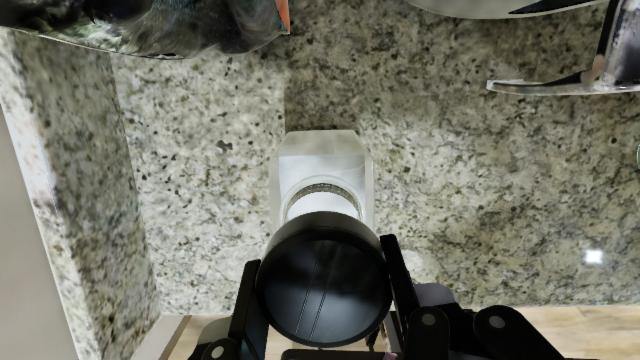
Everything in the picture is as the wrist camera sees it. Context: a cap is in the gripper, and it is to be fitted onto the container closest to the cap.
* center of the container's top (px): (322, 228)
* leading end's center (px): (324, 266)
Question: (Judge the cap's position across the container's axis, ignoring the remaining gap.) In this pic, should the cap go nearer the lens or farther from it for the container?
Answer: Farther
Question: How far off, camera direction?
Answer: 3.4 mm too close to the camera.
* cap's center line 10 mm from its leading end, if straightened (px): (324, 279)
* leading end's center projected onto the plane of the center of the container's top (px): (323, 223)
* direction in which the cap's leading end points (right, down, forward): [0.02, -0.29, 0.96]
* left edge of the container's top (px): (281, 228)
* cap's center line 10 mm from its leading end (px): (324, 279)
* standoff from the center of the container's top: 47.2 mm
